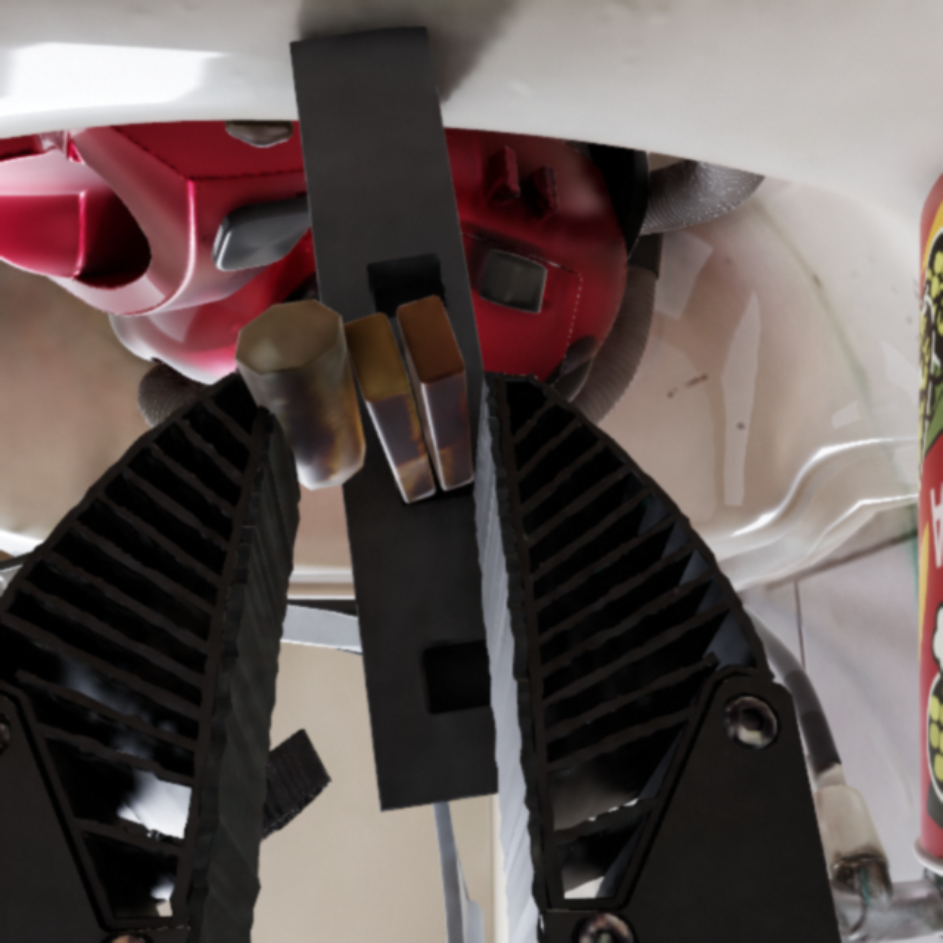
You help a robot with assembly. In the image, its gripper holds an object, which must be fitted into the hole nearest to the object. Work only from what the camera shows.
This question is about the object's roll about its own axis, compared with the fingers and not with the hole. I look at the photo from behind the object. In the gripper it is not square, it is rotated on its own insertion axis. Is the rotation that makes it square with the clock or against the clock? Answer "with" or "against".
with
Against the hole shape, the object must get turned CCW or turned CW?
CW
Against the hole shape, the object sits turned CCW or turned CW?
CCW
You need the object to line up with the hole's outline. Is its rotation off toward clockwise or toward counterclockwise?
It's off toward counterclockwise.
